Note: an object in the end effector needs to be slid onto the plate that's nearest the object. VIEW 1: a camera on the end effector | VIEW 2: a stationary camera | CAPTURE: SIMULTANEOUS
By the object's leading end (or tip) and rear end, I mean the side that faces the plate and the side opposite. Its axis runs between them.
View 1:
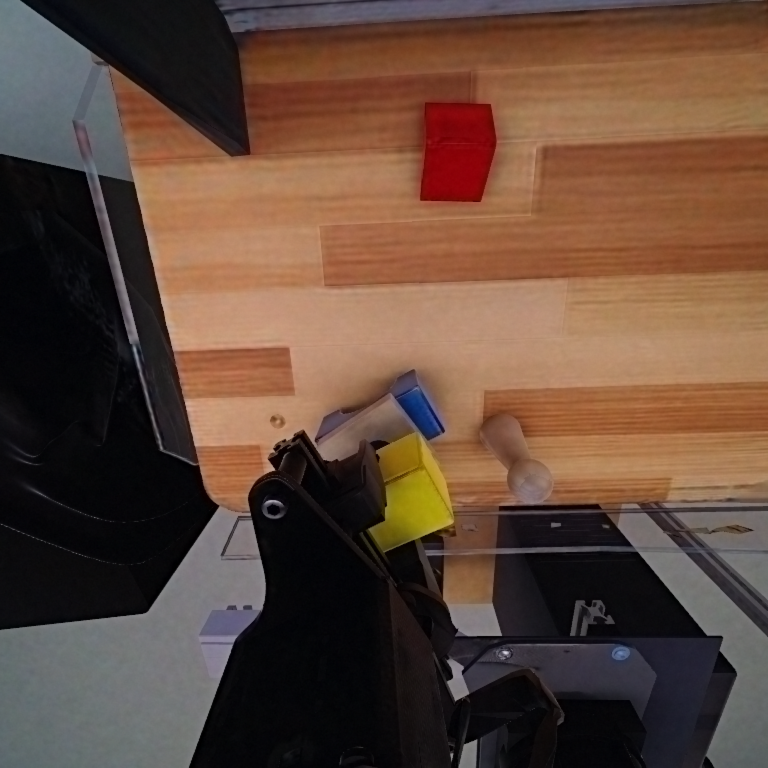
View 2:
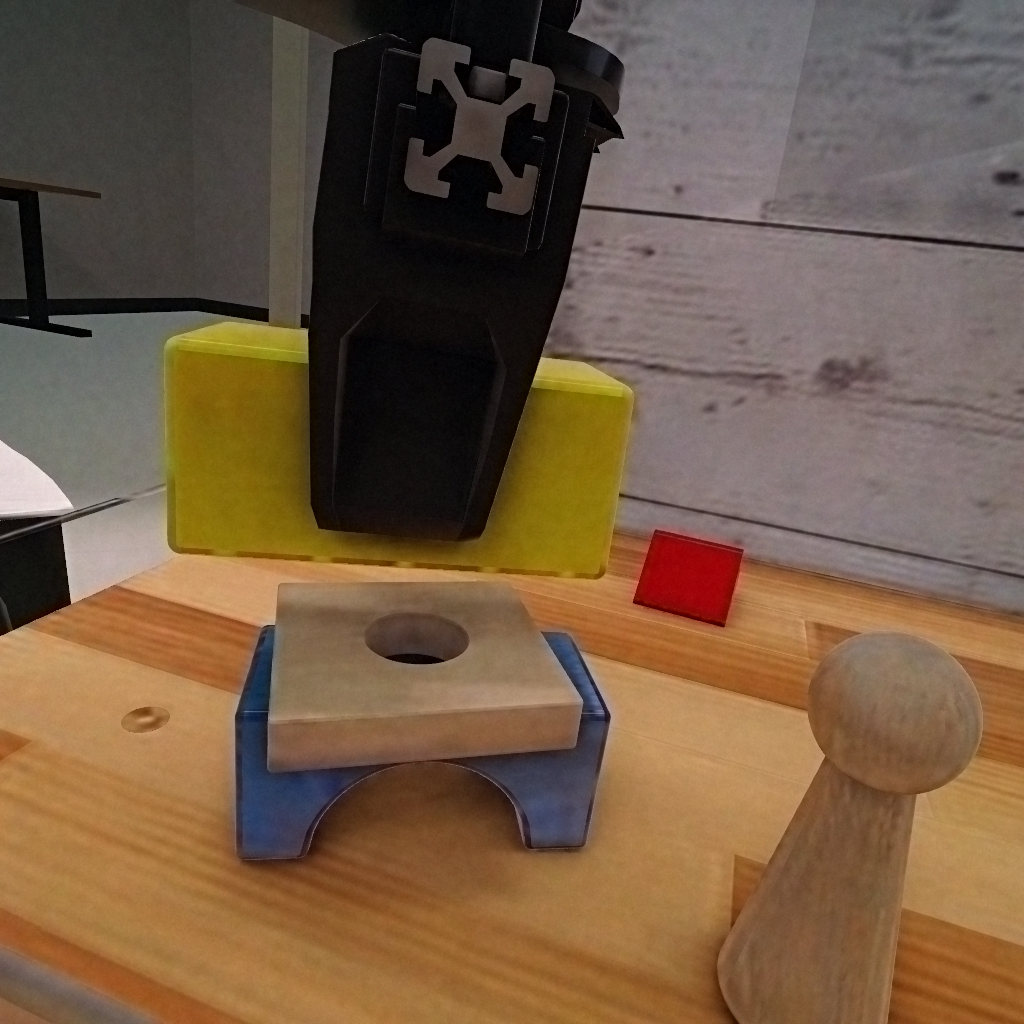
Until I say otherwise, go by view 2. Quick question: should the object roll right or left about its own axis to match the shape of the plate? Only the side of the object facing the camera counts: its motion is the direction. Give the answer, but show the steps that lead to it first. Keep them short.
Across its leading end, its midline runs from [194, 522] to [585, 549]
Matched to the plate, that would run from [188, 531] to [578, 540]
So it's rolled about 8° left
Answer: right
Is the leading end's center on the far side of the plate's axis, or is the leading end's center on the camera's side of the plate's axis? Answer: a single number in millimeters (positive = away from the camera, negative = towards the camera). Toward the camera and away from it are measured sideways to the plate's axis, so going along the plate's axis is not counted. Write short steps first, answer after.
View 2: leading end at [398, 536], plate at [414, 635]
View 1: leading end at [371, 483], plate at [378, 456]
Let g be the gap along the axis, d the offset away from view 2's camera, and s the offset to the right in view 2
s ≈ -3.8 mm
In view 2 it looks 15.0 mm out along the axis: 0.88 g + 0.48 d + 0.01 s = 15.0
In view 1 it looks 12.0 mm out along the axis: 0.5 g - 0.75 d - 0.43 s = 12.0
Solving: g = 18.1 mm, d = -1.8 mm
Answer: -1.8
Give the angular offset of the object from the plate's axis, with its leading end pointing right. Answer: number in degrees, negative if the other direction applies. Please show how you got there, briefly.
Leading end at [398, 536]
10 mm back along its center line: [403, 475]
If it were straight, that would be at [402, 475]
The difference has a component of 0.8 px right
At about 6.63 px/mm, that's 0.8 / 6.63 = 0.1 mm
Its rear end leans asin(0.1 / 10) = 1° that way, so its leading end points left
Answer: -1
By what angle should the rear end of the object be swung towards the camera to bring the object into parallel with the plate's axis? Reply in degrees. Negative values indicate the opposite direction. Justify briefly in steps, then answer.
Leading end at [398, 536]
10 mm back along its center line: [403, 475]
If it were straight, that would be at [402, 475]
The difference has a component of 0.4 px away from the camera
At about 1.88 px/mm, that's 0.4 / 1.88 = 0.2 mm
Its rear end leans asin(0.2 / 10) = 1° that way, so its leading end points towards the camera
Answer: 1
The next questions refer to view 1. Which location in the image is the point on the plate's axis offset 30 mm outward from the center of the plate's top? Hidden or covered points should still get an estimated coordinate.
[376, 493]
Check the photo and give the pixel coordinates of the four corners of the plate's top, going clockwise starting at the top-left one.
[314, 448], [390, 397], [442, 464], [367, 509]
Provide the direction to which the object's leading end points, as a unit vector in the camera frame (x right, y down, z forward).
[0.02, -0.30, 0.95]
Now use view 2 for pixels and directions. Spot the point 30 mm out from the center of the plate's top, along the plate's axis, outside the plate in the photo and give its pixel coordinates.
[428, 462]
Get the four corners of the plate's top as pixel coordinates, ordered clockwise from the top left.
[274, 581], [510, 579], [587, 702], [266, 721]
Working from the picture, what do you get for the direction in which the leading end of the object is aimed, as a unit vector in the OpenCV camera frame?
[-0.12, 0.95, 0.30]
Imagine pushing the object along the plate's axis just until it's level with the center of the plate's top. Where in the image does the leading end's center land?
[391, 638]
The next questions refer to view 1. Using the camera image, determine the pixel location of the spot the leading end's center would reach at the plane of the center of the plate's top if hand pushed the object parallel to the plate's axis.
[373, 462]
